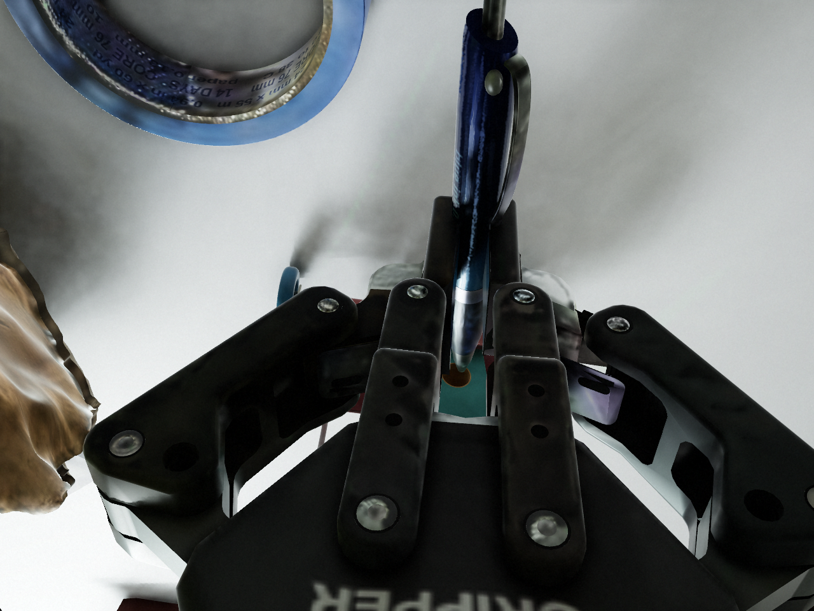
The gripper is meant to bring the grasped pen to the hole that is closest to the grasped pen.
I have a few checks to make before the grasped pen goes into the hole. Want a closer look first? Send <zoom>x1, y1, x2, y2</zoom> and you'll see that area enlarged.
<zoom>370, 250, 540, 420</zoom>
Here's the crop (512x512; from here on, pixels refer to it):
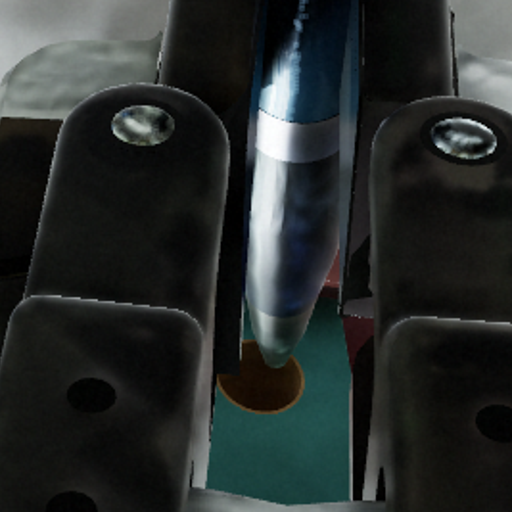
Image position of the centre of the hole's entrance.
x=259, y=376
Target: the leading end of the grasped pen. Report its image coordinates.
x=275, y=358
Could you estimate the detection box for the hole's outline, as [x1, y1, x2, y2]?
[217, 341, 301, 411]
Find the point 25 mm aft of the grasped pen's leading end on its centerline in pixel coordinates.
x=287, y=232
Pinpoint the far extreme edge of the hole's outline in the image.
x=269, y=344
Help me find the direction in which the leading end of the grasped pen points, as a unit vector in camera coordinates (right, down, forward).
[0.01, 0.56, 0.83]
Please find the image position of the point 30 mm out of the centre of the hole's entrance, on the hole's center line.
x=314, y=205
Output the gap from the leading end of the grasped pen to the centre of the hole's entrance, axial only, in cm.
1.07 cm
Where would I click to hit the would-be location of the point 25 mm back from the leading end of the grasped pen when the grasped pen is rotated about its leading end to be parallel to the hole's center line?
x=324, y=209
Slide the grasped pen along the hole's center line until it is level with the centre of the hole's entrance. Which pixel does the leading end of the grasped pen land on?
x=256, y=415
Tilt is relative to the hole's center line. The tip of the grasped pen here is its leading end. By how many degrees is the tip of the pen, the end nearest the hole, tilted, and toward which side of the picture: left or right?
6° to the right
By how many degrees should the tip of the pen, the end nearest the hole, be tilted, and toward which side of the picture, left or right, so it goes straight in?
6° to the left
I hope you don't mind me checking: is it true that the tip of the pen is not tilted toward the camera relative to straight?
Yes
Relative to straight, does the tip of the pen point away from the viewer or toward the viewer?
away
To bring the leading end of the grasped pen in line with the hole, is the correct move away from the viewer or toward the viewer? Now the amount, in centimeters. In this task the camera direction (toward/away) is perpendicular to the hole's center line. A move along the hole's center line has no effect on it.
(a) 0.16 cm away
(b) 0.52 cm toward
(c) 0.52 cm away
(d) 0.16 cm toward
c
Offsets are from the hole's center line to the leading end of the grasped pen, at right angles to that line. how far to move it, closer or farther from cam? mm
farther, 5.2 mm
